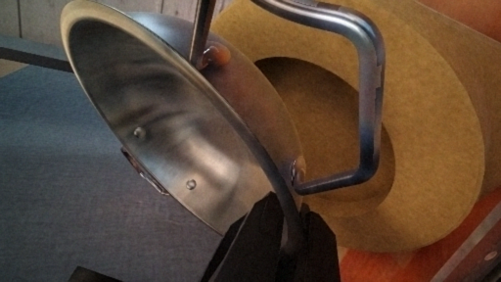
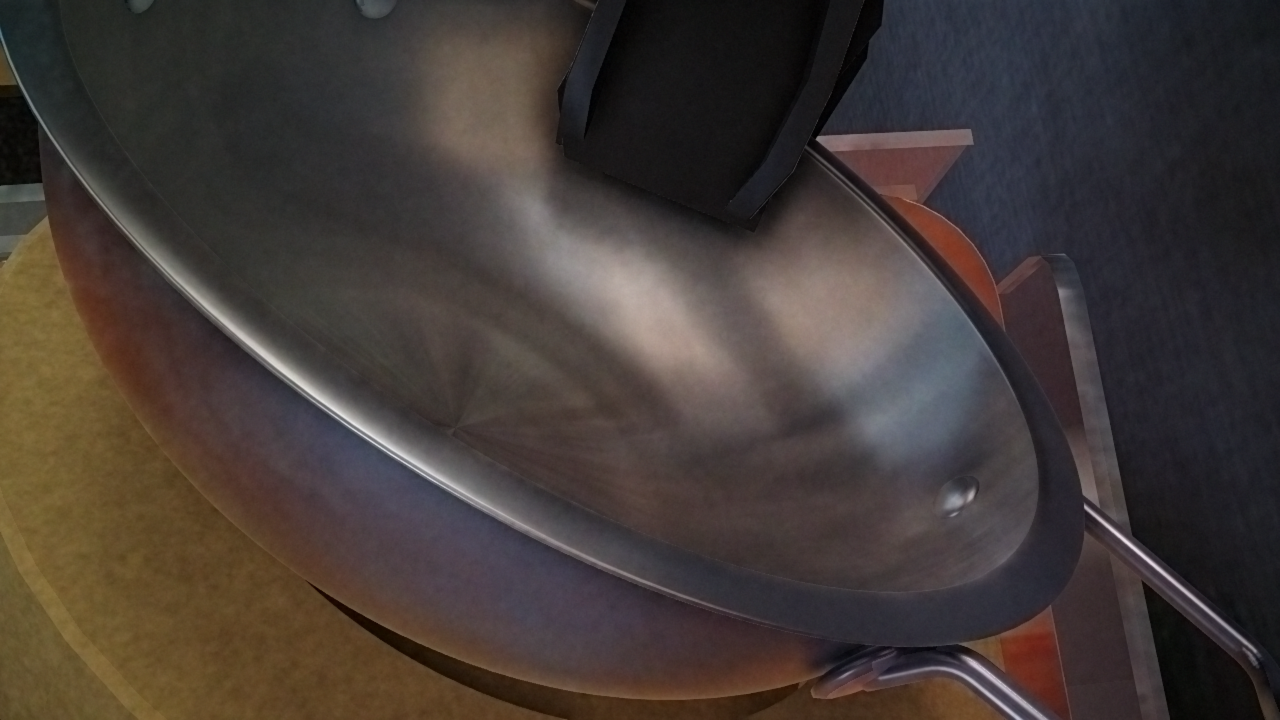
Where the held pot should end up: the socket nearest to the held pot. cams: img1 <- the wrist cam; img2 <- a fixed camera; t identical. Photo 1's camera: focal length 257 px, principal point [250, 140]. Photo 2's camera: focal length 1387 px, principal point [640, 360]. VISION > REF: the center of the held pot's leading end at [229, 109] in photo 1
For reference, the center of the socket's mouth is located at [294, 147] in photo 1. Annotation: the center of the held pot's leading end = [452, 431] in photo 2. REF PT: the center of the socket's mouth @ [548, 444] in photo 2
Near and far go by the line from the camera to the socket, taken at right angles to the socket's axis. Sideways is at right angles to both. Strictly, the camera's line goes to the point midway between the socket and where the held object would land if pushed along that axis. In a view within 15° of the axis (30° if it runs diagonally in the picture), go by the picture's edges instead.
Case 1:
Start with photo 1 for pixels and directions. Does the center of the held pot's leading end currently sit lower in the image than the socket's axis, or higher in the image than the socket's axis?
Higher
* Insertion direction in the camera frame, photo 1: [0.62, -0.54, 0.57]
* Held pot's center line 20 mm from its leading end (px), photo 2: [552, 270]
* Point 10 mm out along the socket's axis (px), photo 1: [281, 160]
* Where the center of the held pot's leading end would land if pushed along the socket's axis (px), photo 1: [255, 91]
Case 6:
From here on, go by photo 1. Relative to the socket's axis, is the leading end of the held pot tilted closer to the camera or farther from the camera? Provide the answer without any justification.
Closer
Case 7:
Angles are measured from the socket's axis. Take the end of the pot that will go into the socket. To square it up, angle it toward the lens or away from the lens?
Away from the lens
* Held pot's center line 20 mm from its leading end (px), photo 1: [193, 141]
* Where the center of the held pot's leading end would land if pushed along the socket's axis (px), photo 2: [394, 549]
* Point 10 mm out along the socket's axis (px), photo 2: [581, 381]
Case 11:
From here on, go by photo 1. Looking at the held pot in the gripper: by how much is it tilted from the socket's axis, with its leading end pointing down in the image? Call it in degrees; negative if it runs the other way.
-4
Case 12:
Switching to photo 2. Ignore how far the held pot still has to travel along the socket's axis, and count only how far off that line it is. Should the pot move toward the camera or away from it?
away
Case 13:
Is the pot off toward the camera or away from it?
toward
